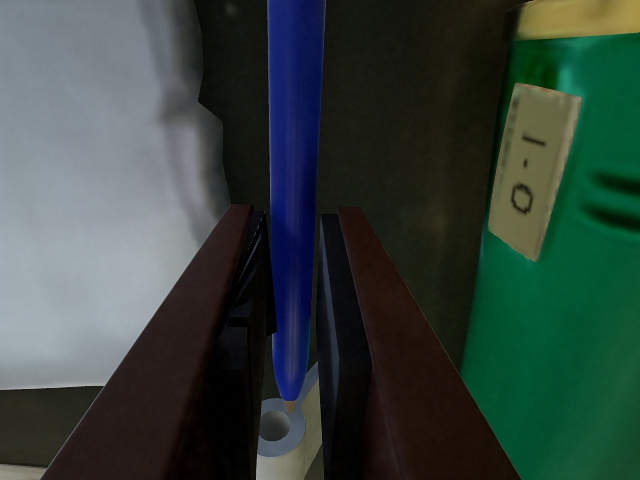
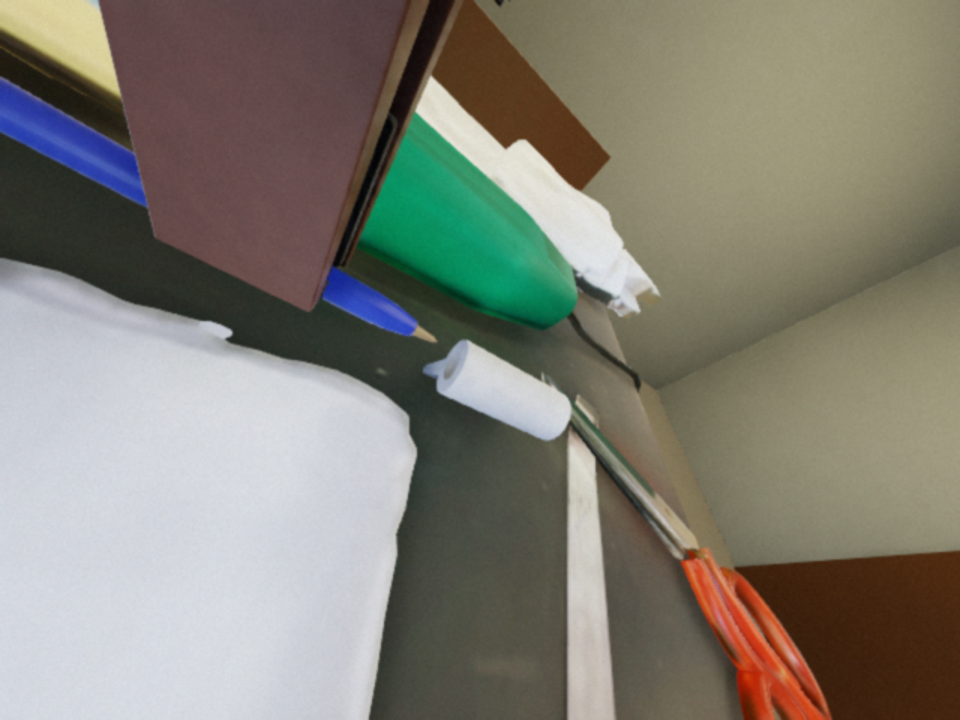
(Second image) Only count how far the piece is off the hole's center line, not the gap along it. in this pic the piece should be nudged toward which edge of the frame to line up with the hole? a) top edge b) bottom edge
b

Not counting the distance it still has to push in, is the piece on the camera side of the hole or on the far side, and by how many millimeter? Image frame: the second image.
On the far side, 1.9 mm.
